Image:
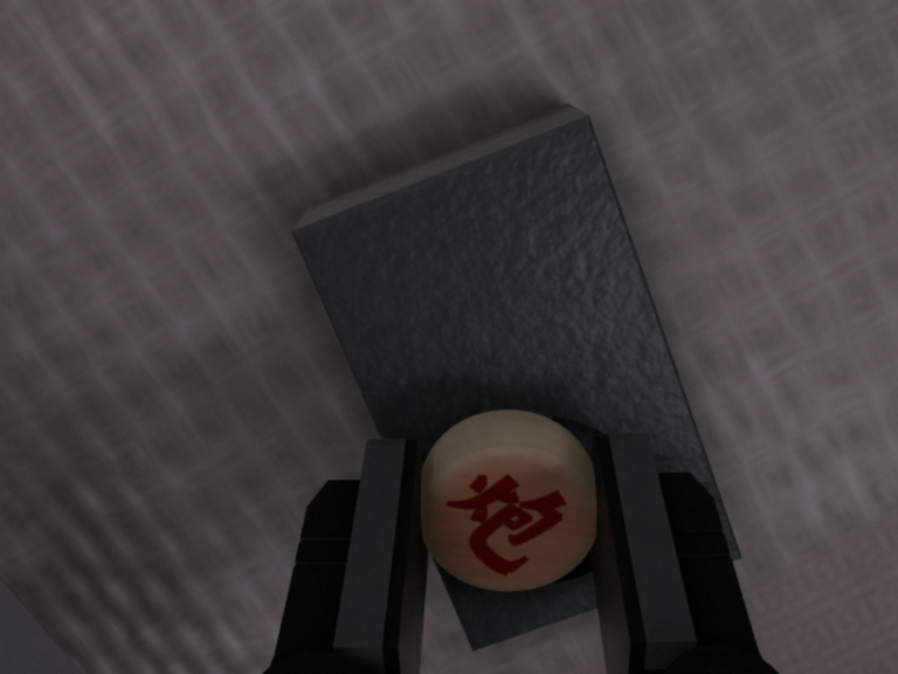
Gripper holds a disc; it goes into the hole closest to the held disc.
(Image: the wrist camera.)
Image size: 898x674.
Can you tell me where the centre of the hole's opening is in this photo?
(548, 502)

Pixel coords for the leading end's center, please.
(507, 477)

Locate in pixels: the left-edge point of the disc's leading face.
(423, 489)

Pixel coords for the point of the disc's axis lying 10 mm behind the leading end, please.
(508, 522)

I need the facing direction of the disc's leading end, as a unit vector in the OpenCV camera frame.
[0.02, -0.47, 0.88]

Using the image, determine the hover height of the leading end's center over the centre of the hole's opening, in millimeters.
7.0

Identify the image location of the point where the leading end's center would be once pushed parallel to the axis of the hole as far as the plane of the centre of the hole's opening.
(504, 458)

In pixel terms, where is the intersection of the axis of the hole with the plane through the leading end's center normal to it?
(553, 523)

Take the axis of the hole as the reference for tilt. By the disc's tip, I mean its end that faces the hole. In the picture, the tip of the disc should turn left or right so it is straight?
left

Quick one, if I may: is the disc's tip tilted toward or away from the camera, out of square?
Toward

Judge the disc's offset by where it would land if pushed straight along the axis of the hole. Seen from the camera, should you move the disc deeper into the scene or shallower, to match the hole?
Deeper

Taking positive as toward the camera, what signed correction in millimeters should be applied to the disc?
-8.0 mm

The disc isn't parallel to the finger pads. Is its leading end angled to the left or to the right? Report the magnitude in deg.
0°
